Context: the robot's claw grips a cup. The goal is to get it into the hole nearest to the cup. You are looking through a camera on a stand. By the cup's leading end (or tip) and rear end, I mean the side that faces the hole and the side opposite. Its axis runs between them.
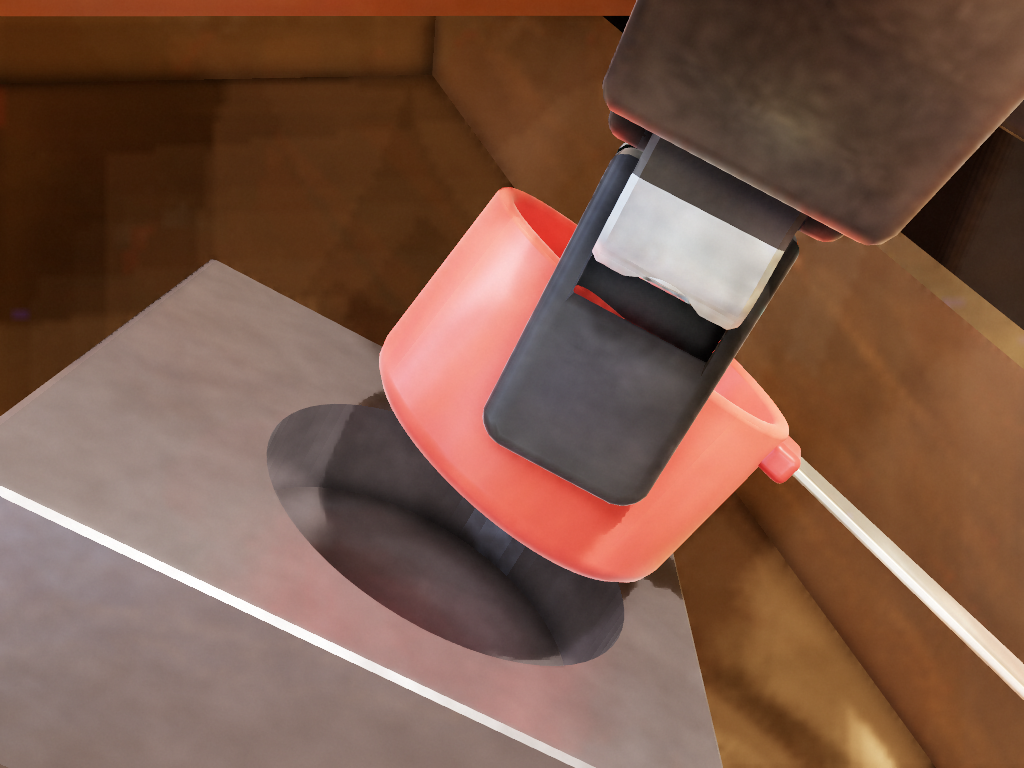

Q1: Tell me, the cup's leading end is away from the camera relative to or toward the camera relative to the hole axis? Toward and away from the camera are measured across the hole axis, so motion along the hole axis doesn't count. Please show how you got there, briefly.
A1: Leading end at (510, 462), hole at (453, 519)
Gap along the axis ≈ 9.2 mm
Pushed straight in, it lands at (481, 510)
Its miss has a component of 22.1 px away from the camera
Scale that way ≈ 2.99 px/mm
Offset = 22.1 / 2.99 = 7.4 mm
=> Away
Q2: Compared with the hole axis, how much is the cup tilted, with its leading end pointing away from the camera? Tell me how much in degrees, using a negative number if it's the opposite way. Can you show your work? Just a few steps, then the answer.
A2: If it were straight, the cup would be seen about 68° from end-on
It's seen about 71° from end-on
Its rear end leans 71 - 68 = 3° away from the camera, so its leading end points toward the camera
=> -3
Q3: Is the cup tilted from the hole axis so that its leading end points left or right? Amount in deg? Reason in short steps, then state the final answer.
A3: Leading end at (510, 462)
10 mm back along its center line: (553, 413)
If it were straight, that would be at (543, 408)
The difference has a component of 11.0 px right
At about 6.86 px/mm, that's 11.0 / 6.86 = 1.6 mm
Its rear end leans asin(1.6 / 10) = 9° that way, so its leading end points left
=> Left, 9 deg
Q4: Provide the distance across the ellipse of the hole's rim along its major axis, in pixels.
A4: 401 px
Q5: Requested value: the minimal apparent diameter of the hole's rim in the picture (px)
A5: 185 px
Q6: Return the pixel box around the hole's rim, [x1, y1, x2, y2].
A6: [266, 404, 623, 665]
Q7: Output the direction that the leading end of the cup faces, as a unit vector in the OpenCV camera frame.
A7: [-0.62, 0.74, 0.26]
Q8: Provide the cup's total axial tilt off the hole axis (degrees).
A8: 10 deg
